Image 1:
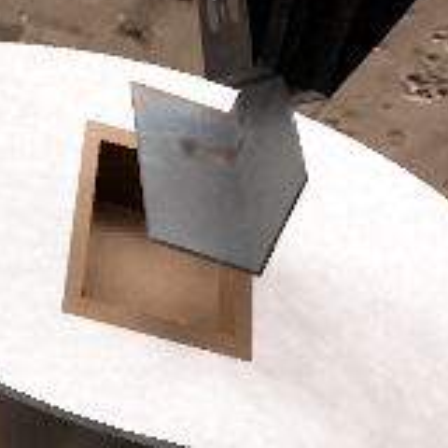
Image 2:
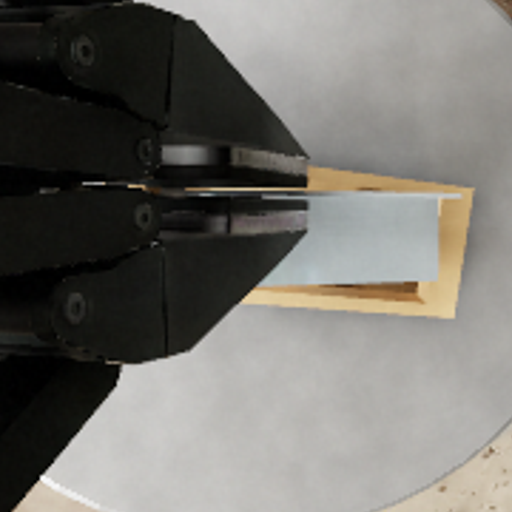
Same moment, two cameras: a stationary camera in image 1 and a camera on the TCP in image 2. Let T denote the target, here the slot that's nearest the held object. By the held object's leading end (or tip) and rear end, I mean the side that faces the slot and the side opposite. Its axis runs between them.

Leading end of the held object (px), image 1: (192, 176)
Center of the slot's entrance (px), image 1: (163, 233)
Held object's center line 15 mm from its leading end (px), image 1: (232, 92)
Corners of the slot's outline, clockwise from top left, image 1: (100, 138), (238, 176), (234, 336), (81, 296)
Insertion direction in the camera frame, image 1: [-0.26, 0.88, 0.39]
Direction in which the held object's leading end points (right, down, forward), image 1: [-0.38, 0.83, 0.41]
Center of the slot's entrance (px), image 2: (297, 236)
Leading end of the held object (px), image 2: (308, 238)
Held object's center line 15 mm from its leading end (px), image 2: (320, 241)
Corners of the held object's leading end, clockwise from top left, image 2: (160, 189), (437, 193), (437, 280), (160, 288)
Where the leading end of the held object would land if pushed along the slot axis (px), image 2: (303, 229)
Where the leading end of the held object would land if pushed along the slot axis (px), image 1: (172, 238)
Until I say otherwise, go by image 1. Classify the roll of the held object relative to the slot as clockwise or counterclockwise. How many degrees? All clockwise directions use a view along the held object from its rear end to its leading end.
Counterclockwise, 7 deg
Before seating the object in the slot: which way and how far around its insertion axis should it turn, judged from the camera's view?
clockwise 7°
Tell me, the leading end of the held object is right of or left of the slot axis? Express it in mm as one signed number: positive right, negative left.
1
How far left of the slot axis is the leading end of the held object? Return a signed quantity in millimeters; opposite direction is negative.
-1
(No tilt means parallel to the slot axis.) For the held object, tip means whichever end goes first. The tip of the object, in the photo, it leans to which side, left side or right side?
left
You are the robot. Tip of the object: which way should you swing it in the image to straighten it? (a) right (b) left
a
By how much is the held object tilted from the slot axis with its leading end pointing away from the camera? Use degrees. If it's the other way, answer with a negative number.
1
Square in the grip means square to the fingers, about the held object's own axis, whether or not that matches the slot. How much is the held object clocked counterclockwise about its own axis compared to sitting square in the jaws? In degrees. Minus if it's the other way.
1
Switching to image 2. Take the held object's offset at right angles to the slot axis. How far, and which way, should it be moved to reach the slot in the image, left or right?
1 mm left
